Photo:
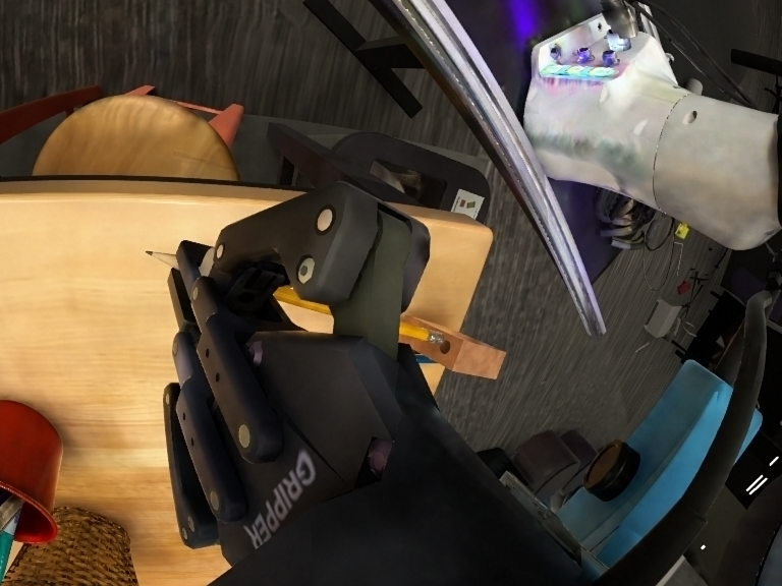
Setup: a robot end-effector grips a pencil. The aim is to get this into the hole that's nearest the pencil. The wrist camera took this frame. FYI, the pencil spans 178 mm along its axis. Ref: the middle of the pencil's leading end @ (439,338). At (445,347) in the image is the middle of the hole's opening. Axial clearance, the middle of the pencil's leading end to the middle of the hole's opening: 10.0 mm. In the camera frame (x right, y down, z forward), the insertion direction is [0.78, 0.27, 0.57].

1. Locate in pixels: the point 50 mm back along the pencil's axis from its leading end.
(381,322)

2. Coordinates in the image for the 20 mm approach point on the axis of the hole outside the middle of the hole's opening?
(423,341)

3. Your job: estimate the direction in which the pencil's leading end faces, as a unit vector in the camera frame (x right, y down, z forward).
[0.73, 0.26, 0.63]

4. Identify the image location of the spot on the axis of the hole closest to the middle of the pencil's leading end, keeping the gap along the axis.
(434,344)

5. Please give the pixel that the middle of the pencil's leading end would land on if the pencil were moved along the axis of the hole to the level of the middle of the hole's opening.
(450,341)

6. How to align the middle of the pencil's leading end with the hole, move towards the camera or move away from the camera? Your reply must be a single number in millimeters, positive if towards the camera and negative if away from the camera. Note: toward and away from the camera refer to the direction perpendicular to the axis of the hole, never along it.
-3.1

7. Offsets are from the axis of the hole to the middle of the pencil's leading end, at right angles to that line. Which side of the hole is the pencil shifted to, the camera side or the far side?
The camera side, 3.1 mm.

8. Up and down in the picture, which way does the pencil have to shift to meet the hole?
Down

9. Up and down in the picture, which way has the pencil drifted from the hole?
Up

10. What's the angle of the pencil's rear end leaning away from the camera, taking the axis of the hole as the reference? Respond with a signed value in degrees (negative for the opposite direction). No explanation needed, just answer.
-4
